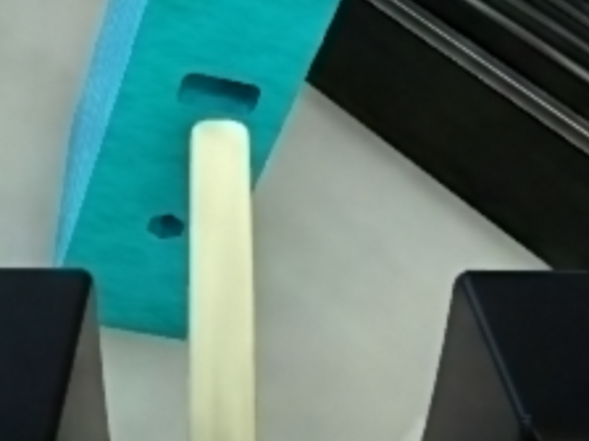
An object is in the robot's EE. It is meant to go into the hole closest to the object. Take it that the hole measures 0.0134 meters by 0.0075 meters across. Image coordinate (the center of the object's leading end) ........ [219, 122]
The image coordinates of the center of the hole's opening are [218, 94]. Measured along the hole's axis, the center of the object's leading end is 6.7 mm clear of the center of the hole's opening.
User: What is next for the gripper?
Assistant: Tilt the object's rear end 18° nearer to the camera, pivoting on its leading end. Roll it 14° clockwise, as seen from its rear end. Then push it straight in.
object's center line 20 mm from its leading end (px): [221, 244]
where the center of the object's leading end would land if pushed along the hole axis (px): [219, 93]
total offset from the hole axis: 0.4 mm
